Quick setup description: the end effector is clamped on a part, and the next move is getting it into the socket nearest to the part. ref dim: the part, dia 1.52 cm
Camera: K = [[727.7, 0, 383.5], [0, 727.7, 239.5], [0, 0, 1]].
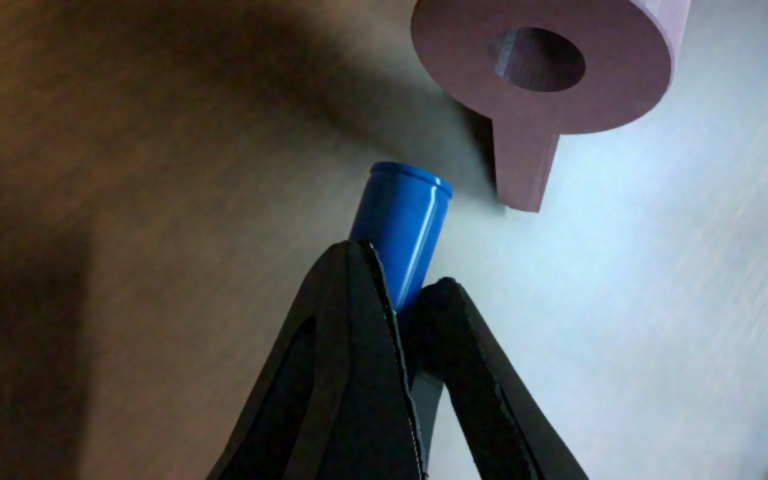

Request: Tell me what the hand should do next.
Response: Tilt the part's rear end 10° toward the viewer, pivoting on its leading end. Move the part 15 mm to the right and 6 mm away from the viewer. Then push it straight in.
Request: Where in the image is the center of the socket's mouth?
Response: x=534, y=61
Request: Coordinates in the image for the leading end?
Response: x=412, y=178
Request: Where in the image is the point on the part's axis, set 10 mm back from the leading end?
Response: x=395, y=231
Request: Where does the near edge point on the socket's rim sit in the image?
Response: x=547, y=30
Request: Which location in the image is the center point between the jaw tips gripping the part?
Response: x=383, y=263
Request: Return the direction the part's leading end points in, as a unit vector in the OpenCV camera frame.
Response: [0.31, -0.94, 0.17]
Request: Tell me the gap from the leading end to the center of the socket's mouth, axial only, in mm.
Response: 36
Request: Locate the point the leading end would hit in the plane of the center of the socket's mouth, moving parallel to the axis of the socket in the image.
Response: x=468, y=20
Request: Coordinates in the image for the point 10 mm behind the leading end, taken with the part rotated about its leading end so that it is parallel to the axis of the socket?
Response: x=394, y=228
